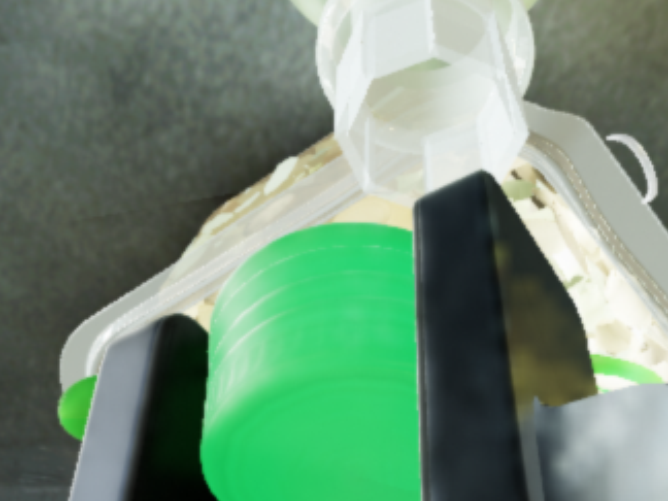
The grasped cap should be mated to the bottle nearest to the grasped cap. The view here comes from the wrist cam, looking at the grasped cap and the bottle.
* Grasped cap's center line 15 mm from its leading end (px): [356, 443]
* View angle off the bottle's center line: 31°
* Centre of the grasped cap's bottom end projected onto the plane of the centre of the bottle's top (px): [356, 185]
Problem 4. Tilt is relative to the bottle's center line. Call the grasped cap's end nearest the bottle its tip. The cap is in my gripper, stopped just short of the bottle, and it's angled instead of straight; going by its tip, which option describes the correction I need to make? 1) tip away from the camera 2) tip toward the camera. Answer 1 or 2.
1
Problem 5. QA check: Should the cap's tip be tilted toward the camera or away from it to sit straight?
The tip should be tilted 2° away from the camera.
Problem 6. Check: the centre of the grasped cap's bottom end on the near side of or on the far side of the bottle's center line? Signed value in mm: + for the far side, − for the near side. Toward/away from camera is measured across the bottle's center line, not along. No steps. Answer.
6.2
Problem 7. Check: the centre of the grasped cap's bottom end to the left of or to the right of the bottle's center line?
Left
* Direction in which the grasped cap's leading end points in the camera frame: [-0.08, -0.67, 0.74]
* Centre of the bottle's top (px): [431, 133]
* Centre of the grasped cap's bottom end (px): [353, 321]
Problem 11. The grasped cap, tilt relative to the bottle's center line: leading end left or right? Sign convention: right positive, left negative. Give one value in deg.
-2
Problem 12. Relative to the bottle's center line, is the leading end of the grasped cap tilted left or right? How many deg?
Left, 2°
